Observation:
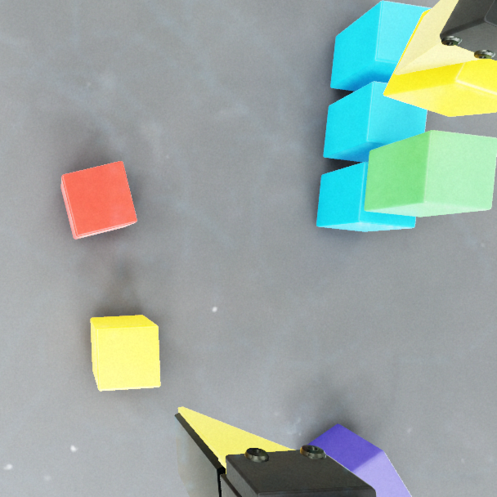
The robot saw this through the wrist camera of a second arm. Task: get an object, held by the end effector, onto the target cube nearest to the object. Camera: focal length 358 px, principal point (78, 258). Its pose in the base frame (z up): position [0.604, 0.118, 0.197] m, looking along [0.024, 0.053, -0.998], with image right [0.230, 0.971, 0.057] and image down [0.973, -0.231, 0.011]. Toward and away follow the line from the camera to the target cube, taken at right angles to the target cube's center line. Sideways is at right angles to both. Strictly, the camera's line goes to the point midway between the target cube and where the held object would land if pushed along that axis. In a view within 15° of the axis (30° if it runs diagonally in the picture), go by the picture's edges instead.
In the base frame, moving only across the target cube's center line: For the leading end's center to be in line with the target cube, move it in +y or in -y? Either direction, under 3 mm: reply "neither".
+y
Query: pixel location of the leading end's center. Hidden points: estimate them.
(435, 66)
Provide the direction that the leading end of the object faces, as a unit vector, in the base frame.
[-0.25, 0.14, -0.96]
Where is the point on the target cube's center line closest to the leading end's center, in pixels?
(488, 77)
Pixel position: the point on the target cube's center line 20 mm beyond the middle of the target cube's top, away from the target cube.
(442, 96)
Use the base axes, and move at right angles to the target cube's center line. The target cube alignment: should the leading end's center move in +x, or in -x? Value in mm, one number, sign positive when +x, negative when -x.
8.8
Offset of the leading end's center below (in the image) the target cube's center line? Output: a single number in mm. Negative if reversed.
-12.5
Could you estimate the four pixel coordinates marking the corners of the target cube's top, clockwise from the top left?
(373, 79), (431, 87), (424, 149), (366, 141)
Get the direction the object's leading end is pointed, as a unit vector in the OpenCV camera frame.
[0.02, -0.29, 0.96]
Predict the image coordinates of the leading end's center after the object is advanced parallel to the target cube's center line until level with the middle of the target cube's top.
(356, 105)
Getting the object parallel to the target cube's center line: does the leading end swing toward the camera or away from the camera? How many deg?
11 degrees toward
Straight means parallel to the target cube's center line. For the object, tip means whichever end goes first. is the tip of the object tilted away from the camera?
yes
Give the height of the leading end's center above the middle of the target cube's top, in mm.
36.6
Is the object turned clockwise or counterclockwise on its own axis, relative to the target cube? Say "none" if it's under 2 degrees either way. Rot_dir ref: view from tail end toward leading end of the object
clockwise
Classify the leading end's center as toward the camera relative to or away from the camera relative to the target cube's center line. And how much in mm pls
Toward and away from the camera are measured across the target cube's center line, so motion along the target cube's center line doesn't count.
18.3 mm toward
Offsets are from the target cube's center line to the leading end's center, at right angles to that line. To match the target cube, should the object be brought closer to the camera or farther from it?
Farther
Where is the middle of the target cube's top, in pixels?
(399, 114)
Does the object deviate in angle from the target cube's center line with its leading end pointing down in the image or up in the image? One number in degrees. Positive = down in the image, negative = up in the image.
-13
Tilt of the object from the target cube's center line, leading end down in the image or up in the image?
up
